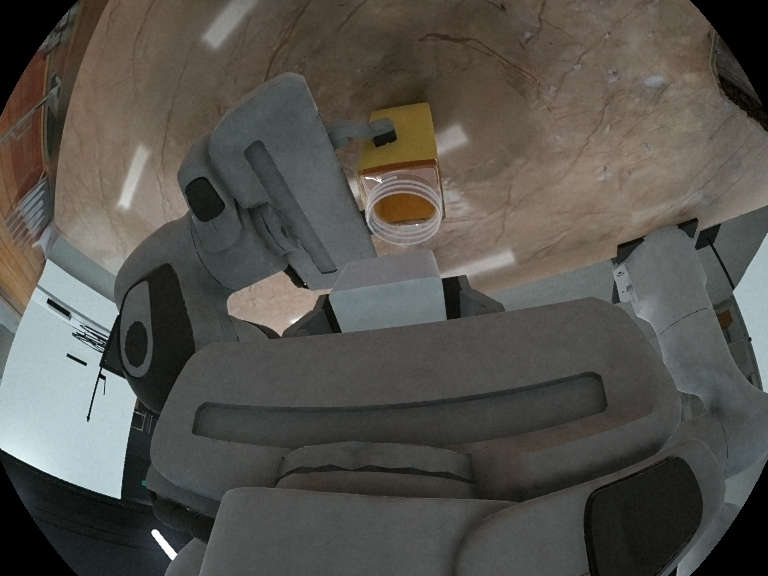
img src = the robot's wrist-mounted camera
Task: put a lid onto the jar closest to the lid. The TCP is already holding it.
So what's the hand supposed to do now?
Swing the lid's back end 25° away from the camera, pivoting on its leading end. Shift the lid 3 mm right and 19 mm toward the camera. Then guide it straight on.
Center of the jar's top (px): (403, 220)
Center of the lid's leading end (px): (396, 292)
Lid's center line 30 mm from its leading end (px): (393, 324)
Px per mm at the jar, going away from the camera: 1.1
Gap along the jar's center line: 42 mm
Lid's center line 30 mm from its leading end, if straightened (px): (394, 338)
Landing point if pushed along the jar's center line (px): (398, 240)
